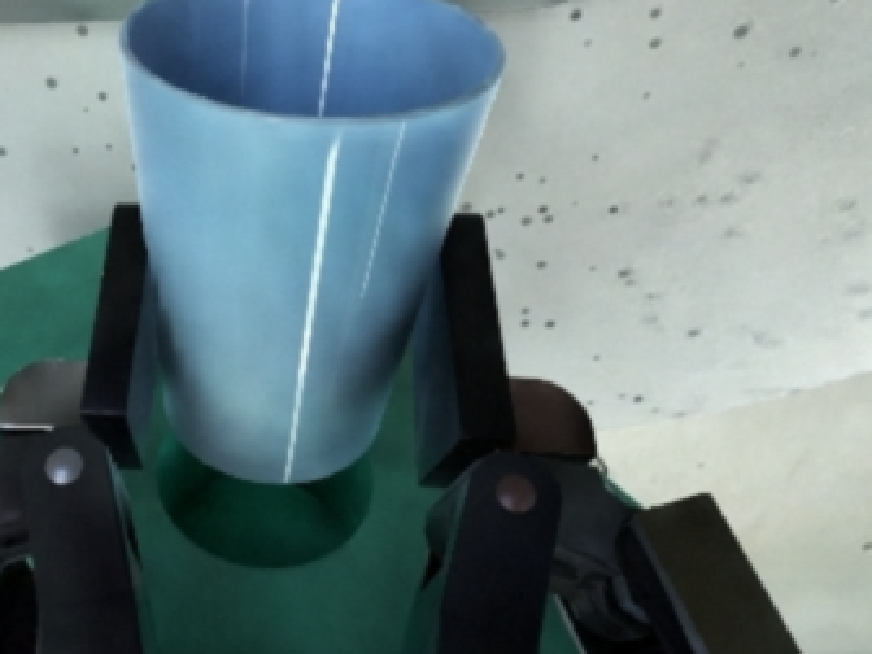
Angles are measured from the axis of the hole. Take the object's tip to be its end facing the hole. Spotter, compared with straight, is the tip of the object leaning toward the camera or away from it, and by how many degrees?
Toward the camera, 5.2°
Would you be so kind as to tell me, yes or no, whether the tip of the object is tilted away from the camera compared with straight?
No
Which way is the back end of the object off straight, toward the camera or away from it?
Away from the camera, by 5.2°.
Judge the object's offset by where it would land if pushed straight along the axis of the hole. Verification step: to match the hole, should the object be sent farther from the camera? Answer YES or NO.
YES
